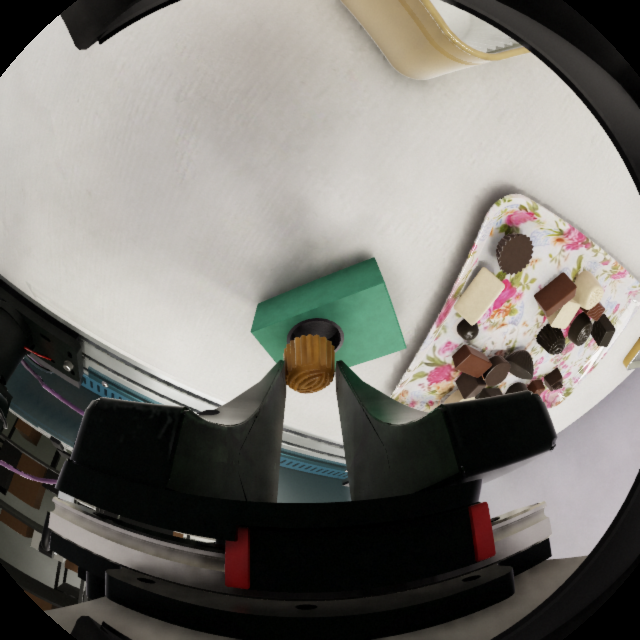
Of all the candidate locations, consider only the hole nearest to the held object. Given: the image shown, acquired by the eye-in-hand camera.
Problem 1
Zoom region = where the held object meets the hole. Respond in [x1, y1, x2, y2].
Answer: [260, 290, 370, 400]
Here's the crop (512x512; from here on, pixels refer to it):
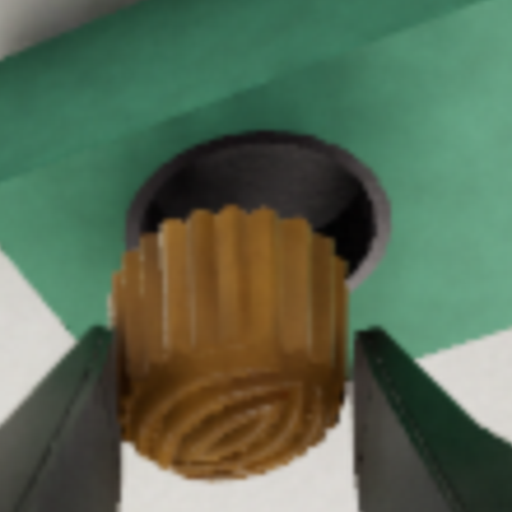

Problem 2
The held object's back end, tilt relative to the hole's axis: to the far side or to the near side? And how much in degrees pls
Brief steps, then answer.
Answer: Leading end at (228,290)
20 mm back along its center line: (230,420)
If it were straight, that would be at (226,420)
The difference has a component of 0.8 px to the far side
At about 5.54 px/mm, that's 0.8 / 5.54 = 0.1 mm
Its back end leans asin(0.1 / 20) = 0° that way
=> 0 deg

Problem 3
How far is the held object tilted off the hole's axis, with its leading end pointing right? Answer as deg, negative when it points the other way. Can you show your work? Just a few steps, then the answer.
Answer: Leading end at (228,290)
20 mm back along its center line: (230,420)
If it were straight, that would be at (226,420)
The difference has a component of 3.8 px right
At about 9.03 px/mm, that's 3.8 / 9.03 = 0.4 mm
Its back end leans asin(0.4 / 20) = 1° that way, so its leading end points left
=> -1

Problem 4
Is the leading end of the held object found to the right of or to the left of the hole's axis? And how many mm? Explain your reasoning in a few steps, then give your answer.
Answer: Leading end at (228,290), hole at (257,234)
Gap along the axis ≈ 10.1 mm
Pushed straight in, it lands at (228,233)
Its miss has a component of 28.5 px left
Scale that way ≈ 7.86 px/mm
Offset = 28.5 / 7.86 = 3.6 mm
=> Left, 3.6 mm

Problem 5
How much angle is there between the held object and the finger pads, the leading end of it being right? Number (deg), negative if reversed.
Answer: 0

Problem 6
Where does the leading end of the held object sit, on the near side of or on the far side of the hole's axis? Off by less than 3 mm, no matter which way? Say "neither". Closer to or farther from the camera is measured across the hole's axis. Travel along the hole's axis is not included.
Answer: neither
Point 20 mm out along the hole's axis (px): (258,353)
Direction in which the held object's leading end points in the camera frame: [-0.04, -0.64, 0.77]
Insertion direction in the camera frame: [-0.02, -0.63, 0.77]
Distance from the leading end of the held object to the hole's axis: 3.6 mm
